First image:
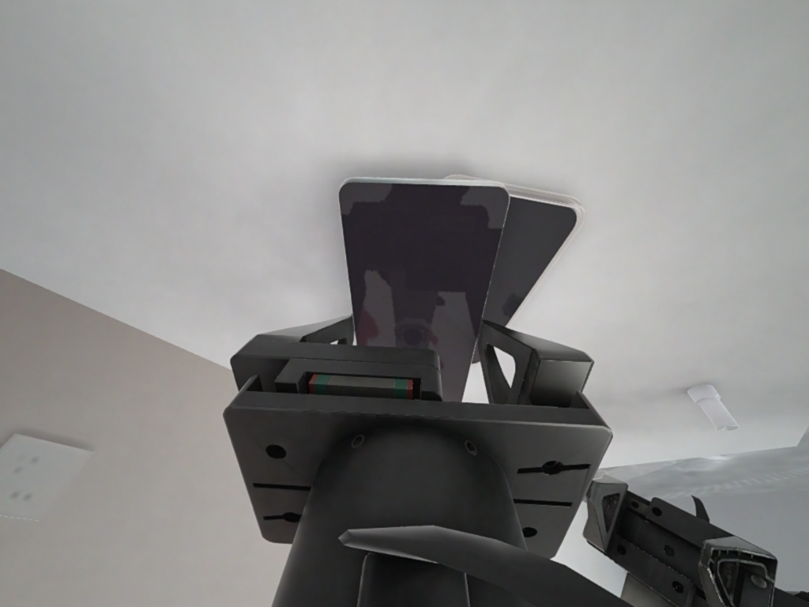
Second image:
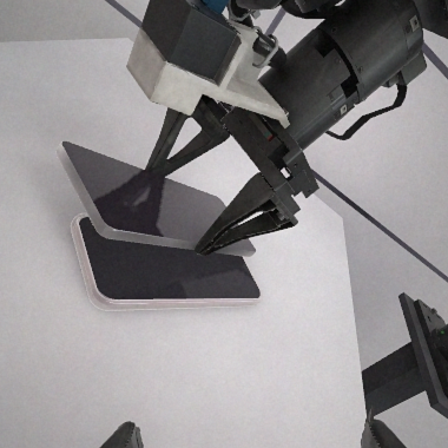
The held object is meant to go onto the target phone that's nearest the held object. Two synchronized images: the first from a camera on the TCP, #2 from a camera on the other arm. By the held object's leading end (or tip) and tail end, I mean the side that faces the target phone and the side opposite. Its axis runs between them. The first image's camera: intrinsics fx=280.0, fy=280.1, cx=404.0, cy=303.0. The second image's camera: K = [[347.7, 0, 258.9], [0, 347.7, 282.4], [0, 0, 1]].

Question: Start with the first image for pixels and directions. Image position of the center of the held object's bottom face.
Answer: (416, 321)
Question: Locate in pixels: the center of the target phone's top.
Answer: (466, 302)
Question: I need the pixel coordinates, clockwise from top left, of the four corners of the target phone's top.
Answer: (443, 182), (588, 209), (479, 365), (396, 355)
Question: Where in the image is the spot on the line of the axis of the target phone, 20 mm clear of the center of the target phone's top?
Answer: (470, 325)
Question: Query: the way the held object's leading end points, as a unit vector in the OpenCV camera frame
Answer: [0.05, -0.60, 0.80]
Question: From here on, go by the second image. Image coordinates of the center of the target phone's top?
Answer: (183, 262)
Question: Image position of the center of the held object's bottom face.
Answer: (174, 215)
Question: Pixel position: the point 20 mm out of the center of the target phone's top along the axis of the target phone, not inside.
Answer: (196, 245)
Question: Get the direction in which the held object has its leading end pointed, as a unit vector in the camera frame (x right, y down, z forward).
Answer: [-0.69, 0.61, 0.39]
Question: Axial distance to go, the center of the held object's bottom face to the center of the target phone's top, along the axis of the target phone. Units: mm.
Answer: 18 mm
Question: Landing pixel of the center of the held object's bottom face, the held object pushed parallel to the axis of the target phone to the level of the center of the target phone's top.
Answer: (164, 230)
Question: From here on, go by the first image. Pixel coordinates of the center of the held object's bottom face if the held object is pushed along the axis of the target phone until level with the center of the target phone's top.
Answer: (416, 301)
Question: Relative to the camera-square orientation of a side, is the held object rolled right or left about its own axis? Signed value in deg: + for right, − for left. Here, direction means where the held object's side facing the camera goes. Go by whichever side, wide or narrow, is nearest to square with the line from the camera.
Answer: 1
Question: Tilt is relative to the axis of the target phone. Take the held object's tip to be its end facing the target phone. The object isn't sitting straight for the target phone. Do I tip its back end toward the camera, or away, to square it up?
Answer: Away
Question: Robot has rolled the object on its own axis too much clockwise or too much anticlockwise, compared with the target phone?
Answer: anticlockwise
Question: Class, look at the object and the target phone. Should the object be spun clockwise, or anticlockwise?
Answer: clockwise
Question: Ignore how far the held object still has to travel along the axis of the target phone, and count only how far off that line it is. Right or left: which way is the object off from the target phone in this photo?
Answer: It's off to the left.
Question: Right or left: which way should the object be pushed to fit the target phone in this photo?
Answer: It should be pushed to the right.
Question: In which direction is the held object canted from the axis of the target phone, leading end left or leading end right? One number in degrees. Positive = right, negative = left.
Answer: -1
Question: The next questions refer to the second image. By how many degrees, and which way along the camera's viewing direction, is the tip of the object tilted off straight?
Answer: 8° toward the camera
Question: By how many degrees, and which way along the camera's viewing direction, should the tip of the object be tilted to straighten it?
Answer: 8° away from the camera
